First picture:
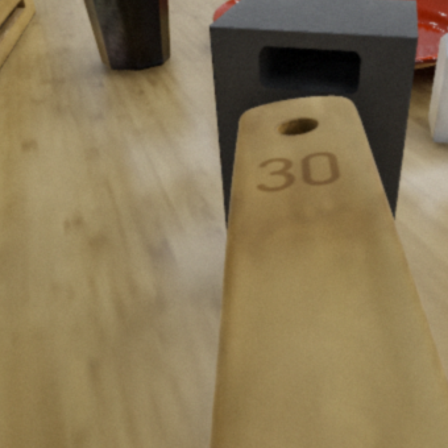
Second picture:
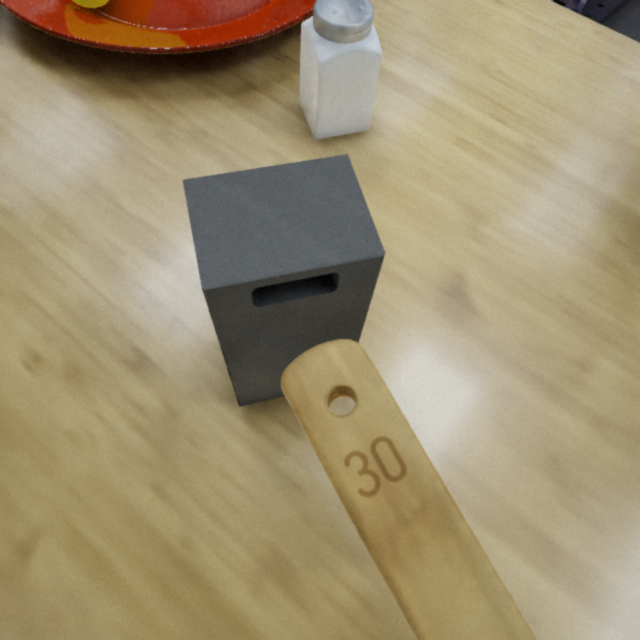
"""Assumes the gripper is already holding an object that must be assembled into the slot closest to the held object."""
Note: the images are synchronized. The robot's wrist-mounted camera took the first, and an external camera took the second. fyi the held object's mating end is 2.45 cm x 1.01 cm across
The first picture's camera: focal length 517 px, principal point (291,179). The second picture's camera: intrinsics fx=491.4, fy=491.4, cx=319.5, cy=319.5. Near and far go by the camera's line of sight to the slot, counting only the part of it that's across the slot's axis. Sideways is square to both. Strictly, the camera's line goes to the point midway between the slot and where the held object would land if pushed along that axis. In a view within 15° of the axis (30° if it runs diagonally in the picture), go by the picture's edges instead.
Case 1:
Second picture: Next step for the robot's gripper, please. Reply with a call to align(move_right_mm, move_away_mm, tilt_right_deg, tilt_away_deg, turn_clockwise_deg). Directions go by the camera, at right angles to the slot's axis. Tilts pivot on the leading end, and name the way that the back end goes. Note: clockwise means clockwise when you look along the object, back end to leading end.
align(0.1, -4.0, -13, 0, 8)
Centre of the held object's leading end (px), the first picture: (297,115)
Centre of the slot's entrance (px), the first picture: (308,70)
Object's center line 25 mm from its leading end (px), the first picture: (303,169)
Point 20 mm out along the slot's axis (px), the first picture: (293,101)
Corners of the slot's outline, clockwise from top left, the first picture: (258,45), (361,51), (358,94), (259,87)
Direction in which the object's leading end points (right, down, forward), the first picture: [-0.03, -0.50, 0.86]
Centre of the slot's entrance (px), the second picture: (296,290)
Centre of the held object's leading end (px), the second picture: (312,352)
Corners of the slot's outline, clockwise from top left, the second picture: (250,288), (340,271), (336,291), (253,307)
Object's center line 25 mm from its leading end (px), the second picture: (356,431)
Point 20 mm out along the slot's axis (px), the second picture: (313,353)
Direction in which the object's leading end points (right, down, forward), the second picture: [-0.46, -0.79, 0.40]
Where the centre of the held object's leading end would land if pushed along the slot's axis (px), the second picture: (297,296)
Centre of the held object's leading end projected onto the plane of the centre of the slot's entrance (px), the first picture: (310,85)
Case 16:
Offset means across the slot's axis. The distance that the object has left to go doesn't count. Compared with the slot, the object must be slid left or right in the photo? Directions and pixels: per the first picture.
Left
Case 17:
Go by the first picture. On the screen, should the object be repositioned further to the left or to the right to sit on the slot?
It should be repositioned further to the left.
